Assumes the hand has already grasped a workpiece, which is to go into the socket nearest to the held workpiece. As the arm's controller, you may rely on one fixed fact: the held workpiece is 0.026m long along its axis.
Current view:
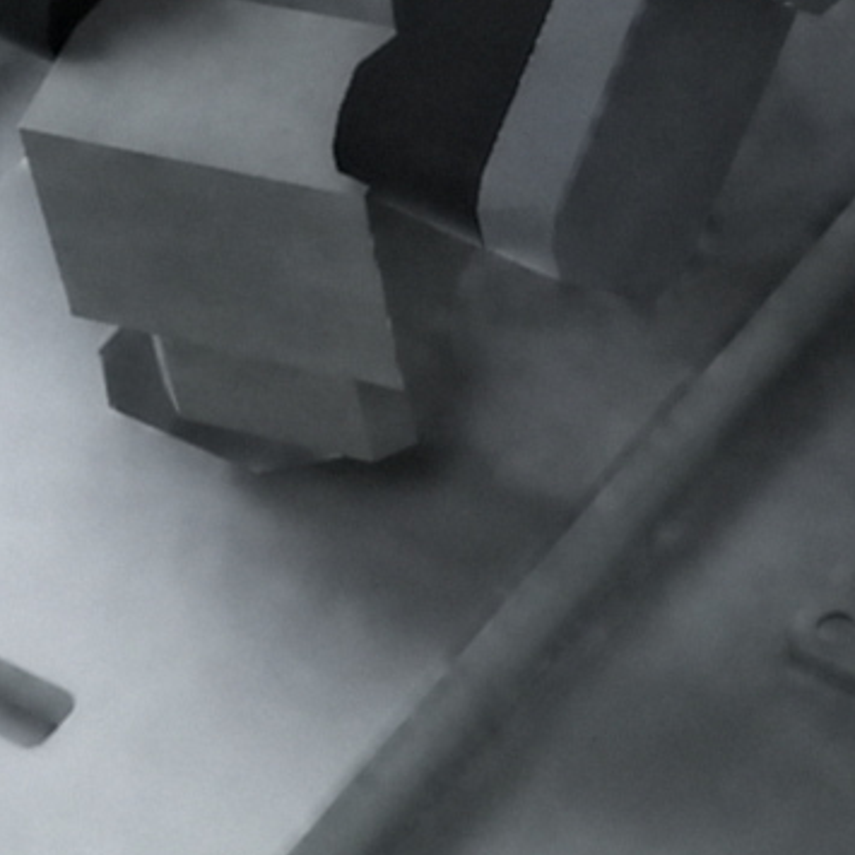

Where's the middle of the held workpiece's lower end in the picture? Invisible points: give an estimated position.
(302, 389)
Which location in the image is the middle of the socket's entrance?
(231, 385)
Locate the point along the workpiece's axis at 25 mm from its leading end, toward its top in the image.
(234, 98)
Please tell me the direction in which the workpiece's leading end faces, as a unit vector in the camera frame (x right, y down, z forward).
[0.23, 0.63, 0.74]
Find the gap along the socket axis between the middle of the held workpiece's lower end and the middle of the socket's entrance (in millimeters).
4 mm
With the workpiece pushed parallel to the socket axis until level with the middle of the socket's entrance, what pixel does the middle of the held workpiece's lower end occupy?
(312, 439)
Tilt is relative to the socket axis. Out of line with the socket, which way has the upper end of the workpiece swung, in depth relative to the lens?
Toward the lens
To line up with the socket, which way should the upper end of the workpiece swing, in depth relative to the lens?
Away from the lens
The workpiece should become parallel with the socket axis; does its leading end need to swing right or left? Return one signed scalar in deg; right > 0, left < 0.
-1.3
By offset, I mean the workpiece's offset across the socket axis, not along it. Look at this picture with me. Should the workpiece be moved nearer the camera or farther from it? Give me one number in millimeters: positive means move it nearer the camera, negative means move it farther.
-6 mm
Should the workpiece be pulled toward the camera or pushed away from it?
pushed
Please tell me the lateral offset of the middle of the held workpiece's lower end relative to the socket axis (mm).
7 mm
